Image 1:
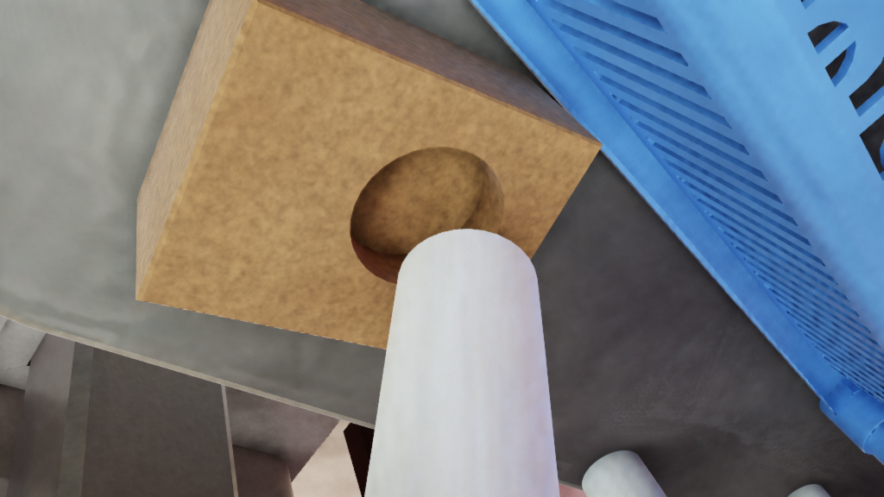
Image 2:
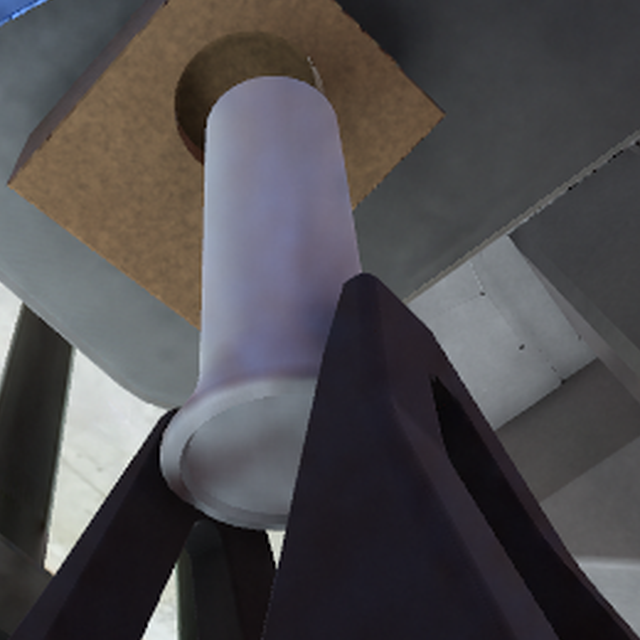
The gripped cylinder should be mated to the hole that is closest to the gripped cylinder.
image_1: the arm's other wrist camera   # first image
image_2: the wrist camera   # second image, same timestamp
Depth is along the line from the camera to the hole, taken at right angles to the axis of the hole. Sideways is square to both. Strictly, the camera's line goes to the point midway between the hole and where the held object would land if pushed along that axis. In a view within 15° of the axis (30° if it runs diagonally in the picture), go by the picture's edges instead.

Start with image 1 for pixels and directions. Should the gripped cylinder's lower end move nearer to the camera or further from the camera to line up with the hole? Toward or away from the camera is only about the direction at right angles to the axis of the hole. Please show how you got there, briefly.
Image 1: leading end at (467, 284), hole at (429, 220)
Image 2: leading end at (272, 130), hole at (250, 108)
Let g be the gap along the axis, d the offset away from image 1's camera, and s the offset to the right in image 1
s ≈ 0.1 mm
In image 1 it looks 11.8 mm out along the axis: 0.59 g + 0.81 d = 11.8
In image 2 it looks 2.0 mm across the axis (right is positive): 0.98 d + 0.18 s = 2.0
Solving: g = 17.2 mm, d = 2.0 mm
Answer: nearer
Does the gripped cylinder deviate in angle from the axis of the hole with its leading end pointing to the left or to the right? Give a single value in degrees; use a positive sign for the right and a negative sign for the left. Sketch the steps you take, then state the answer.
Leading end at (467, 284)
30 mm back along its center line: (463, 432)
If it were straight, that would be at (546, 420)
The difference has a component of 77.6 px to the left
At about 7.89 px/mm, that's 77.6 / 7.89 = 9.8 mm
Its back end leans asin(9.8 / 30) = 19° that way, so its leading end points to the right
Answer: +19
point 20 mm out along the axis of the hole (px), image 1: (467, 286)
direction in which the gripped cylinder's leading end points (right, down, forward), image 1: [0.04, -0.58, 0.81]
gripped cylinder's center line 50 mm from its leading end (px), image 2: (287, 358)
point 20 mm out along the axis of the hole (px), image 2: (262, 138)
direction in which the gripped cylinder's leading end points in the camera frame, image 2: [-0.06, -0.70, 0.71]
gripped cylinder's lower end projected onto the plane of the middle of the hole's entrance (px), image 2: (261, 105)
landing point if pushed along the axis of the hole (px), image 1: (434, 227)
